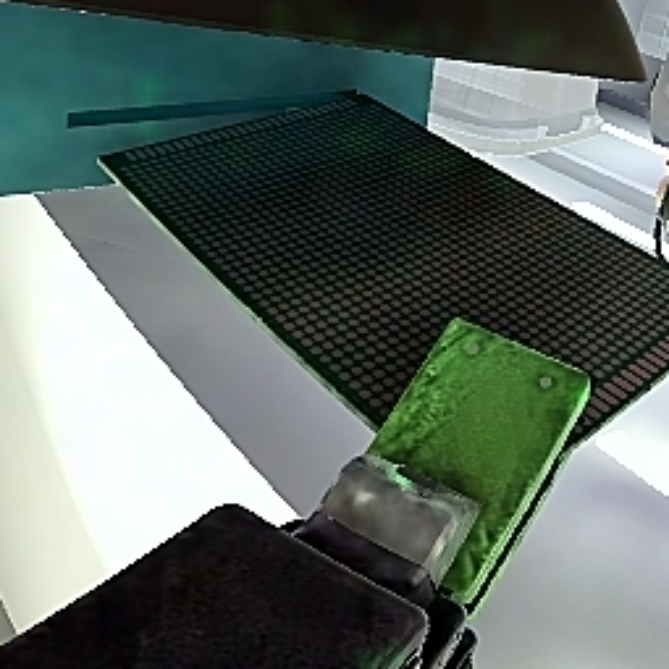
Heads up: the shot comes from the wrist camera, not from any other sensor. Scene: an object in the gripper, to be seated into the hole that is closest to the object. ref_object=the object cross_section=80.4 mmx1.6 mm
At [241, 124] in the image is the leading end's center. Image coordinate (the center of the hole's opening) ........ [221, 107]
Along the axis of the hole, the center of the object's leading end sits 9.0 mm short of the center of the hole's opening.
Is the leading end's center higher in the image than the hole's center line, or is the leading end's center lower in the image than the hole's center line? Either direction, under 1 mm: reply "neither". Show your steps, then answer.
Leading end at [241, 124], hole at [221, 107]
Gap along the axis ≈ 9.0 mm
Pushed straight in, it lands at [227, 114]
Its miss has a component of 7.3 px down in the image
Scale that way ≈ 3.59 px/mm
Offset = 7.3 / 3.59 = 2.0 mm
Final answer: lower

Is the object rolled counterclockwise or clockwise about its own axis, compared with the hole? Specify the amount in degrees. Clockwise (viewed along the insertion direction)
counterclockwise, 4°

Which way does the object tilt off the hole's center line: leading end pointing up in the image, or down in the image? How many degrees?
up, 7°

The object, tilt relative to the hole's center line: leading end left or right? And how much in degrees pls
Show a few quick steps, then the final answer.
Leading end at [241, 124]
50 mm back along its center line: [369, 216]
If it were straight, that would be at [343, 201]
The difference has a component of 29.8 px right
At about 4.22 px/mm, that's 29.8 / 4.22 = 7.1 mm
Its rear end leans asin(7.1 / 50) = 8° that way, so its leading end points left
Final answer: left, 8°

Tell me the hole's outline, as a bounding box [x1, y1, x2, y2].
[67, 89, 357, 127]

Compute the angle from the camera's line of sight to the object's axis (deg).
42°

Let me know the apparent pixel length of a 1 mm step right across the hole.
3.6

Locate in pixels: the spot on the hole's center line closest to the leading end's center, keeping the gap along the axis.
[236, 118]
